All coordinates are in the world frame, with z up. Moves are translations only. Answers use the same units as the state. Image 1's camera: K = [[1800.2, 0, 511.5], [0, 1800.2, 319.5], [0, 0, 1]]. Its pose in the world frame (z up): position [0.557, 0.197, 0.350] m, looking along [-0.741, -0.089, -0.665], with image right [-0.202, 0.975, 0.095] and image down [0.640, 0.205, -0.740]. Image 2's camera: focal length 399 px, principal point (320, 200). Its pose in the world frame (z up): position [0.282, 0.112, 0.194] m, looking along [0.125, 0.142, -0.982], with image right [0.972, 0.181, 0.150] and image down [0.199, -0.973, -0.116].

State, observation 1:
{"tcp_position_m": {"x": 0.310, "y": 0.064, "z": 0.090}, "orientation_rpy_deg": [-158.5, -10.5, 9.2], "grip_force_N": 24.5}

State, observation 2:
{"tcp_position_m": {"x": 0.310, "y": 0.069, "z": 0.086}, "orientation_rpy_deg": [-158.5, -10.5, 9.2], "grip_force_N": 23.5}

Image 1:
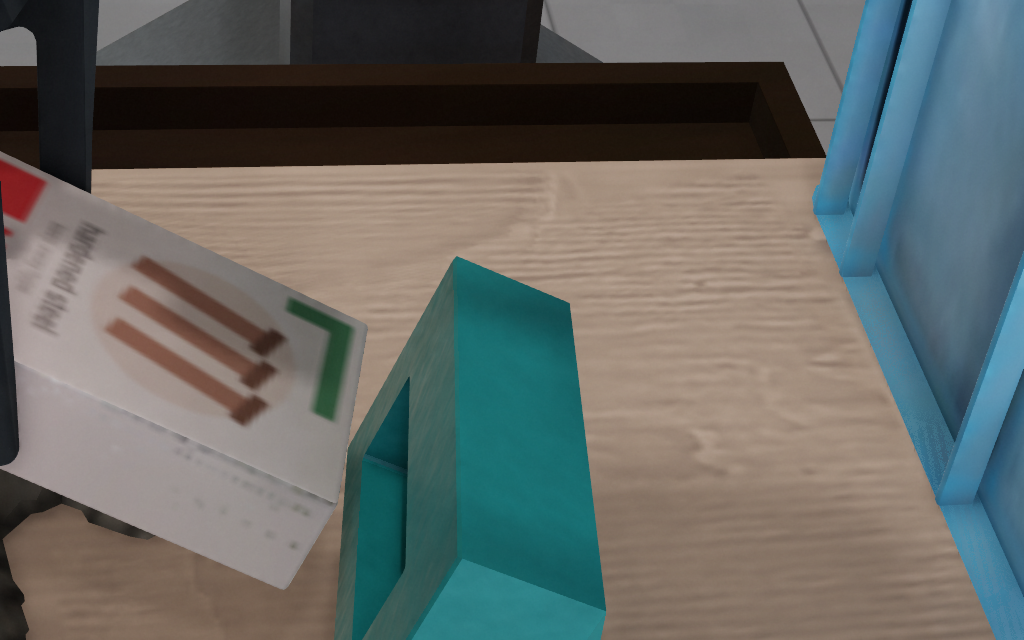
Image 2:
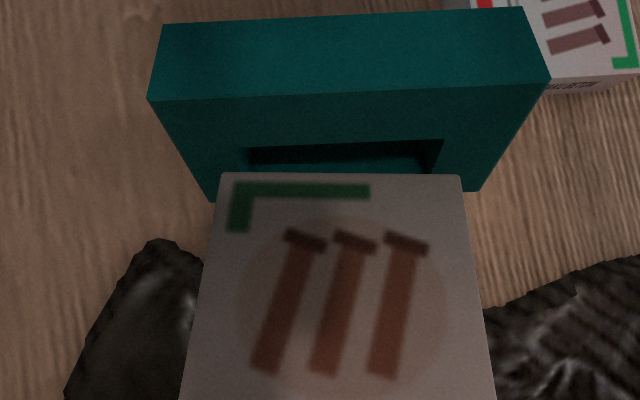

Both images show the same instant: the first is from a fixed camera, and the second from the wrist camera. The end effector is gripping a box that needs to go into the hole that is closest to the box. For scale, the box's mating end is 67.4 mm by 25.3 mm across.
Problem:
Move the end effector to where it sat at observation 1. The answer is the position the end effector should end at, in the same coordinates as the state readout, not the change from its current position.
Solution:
{"x": 0.310, "y": 0.064, "z": 0.090}
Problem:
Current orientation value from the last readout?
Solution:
[-158.5, -10.5, 9.2]
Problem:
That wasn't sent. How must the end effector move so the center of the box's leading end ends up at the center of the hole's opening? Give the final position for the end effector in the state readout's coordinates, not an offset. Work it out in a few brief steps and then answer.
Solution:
Now at {"x": 0.310, "y": 0.069, "z": 0.086}
Move by {"x": 0.000, "y": 0.012, "z": -0.014}
x: 0.310 + 0.000 = 0.310
y: 0.069 + 0.012 = 0.081
z: 0.086 - 0.014 = 0.072
Answer: {"x": 0.310, "y": 0.081, "z": 0.072}
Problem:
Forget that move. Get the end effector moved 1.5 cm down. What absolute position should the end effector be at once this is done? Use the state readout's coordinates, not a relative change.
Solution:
{"x": 0.310, "y": 0.069, "z": 0.071}
